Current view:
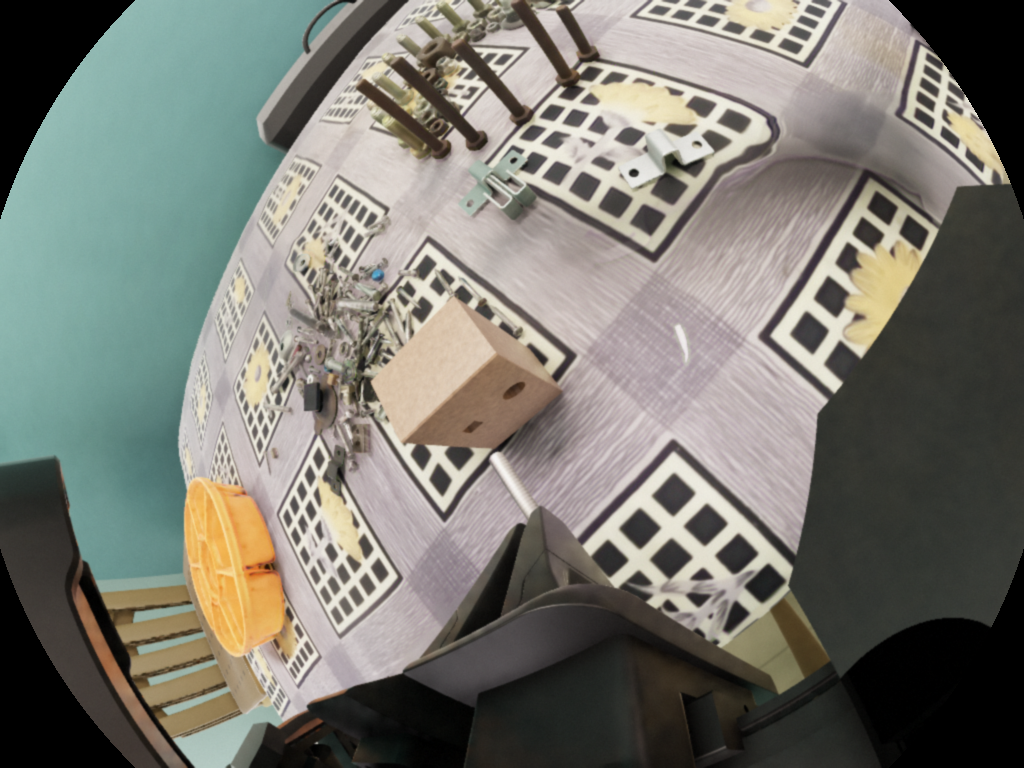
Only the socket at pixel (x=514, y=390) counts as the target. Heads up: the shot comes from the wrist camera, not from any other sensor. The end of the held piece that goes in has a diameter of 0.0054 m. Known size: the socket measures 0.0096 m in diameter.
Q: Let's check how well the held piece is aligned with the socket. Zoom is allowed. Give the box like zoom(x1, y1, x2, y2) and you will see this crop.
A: zoom(330, 310, 540, 520)
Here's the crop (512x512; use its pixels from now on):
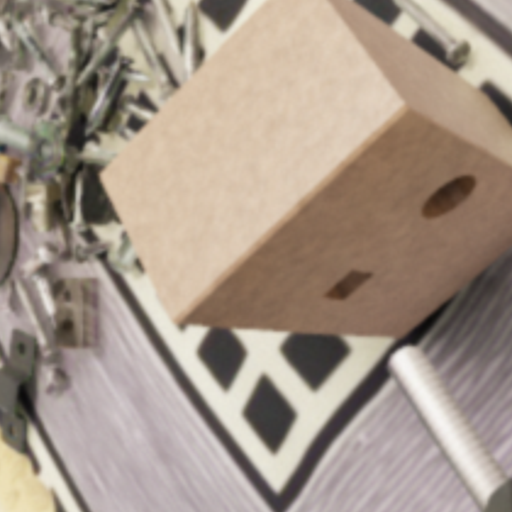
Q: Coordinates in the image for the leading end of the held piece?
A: (401, 354)
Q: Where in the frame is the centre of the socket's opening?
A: (449, 197)
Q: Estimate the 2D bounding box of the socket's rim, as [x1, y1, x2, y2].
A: [421, 174, 476, 218]
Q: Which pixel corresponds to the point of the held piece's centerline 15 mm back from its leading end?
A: (459, 441)
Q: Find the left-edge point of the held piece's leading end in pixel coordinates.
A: (384, 366)
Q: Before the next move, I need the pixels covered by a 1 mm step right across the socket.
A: 6.7
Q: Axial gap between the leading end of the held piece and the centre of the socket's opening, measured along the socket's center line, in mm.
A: 16.5 mm
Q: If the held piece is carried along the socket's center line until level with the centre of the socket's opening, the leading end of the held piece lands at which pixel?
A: (341, 262)
